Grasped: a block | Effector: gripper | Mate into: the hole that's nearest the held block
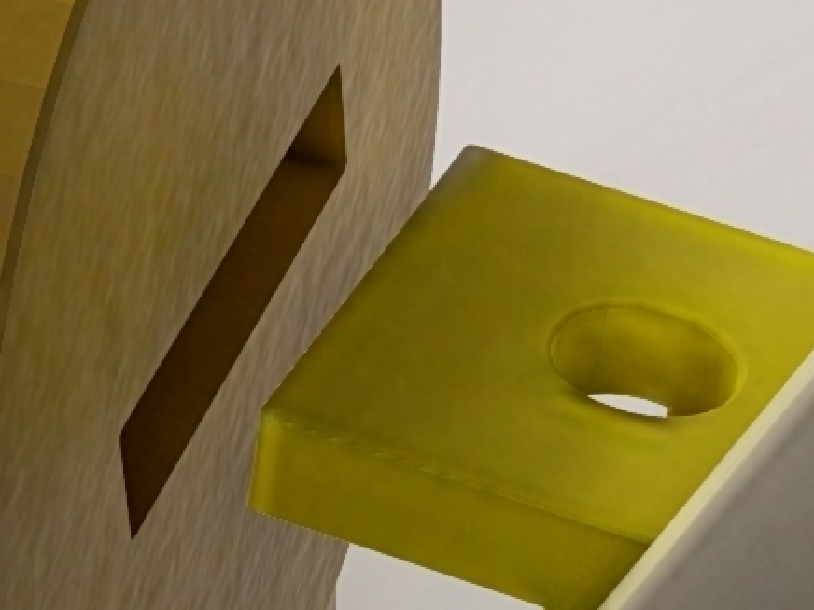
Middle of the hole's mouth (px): (240, 292)
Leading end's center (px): (361, 315)
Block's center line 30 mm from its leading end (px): (686, 421)
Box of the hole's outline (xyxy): [118, 61, 347, 542]
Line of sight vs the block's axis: 76°
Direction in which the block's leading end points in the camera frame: [-0.94, -0.30, 0.16]
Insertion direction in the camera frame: [-0.96, -0.18, 0.21]
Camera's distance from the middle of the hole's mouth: 38.3 cm
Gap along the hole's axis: 11.1 mm
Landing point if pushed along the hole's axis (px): (240, 292)

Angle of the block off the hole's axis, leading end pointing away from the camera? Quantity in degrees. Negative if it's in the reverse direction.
-3

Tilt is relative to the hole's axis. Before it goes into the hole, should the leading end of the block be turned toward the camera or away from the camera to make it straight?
away

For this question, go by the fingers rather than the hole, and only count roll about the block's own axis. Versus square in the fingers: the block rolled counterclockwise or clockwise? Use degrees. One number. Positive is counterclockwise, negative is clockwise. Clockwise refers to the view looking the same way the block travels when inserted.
+1

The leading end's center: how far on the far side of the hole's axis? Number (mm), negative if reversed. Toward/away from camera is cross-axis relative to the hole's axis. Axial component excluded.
+0.2

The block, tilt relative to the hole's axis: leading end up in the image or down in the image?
Up

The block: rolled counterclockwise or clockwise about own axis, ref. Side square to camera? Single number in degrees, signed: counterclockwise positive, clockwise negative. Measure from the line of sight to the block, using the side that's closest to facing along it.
+34

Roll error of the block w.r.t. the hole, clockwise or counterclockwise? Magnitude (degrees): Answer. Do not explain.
Clockwise, 11°
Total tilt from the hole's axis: 7°
